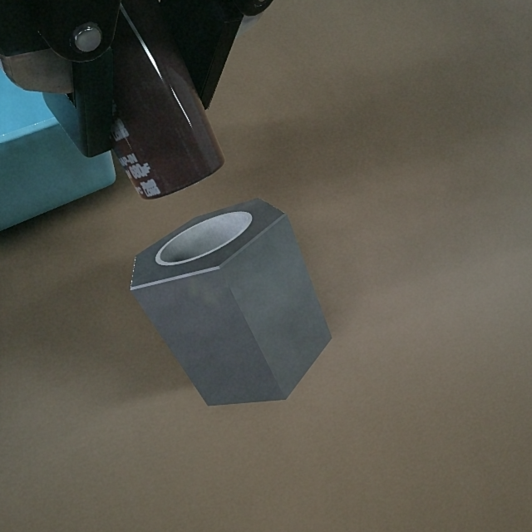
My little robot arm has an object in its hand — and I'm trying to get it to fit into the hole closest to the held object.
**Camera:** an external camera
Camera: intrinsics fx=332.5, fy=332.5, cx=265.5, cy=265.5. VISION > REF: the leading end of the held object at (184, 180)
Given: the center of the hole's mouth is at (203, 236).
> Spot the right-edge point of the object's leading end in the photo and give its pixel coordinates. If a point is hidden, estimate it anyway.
(226, 161)
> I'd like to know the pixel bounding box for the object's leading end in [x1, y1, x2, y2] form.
[142, 161, 226, 201]
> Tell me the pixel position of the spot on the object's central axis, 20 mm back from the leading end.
(153, 116)
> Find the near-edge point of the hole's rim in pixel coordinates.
(210, 250)
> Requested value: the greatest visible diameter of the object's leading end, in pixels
93
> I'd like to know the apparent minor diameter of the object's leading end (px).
15
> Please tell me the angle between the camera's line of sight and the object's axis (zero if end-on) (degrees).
81
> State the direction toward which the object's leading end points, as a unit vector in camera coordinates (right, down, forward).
[0.35, 0.82, 0.46]
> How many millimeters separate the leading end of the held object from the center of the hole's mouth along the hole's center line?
18 mm
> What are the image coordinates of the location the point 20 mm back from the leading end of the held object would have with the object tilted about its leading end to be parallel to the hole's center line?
(153, 116)
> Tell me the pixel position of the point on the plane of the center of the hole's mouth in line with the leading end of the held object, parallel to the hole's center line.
(209, 230)
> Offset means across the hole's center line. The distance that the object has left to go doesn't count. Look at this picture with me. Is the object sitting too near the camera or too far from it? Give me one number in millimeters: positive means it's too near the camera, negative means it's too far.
-3 mm
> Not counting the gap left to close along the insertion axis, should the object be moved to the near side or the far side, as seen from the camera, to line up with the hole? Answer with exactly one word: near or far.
near
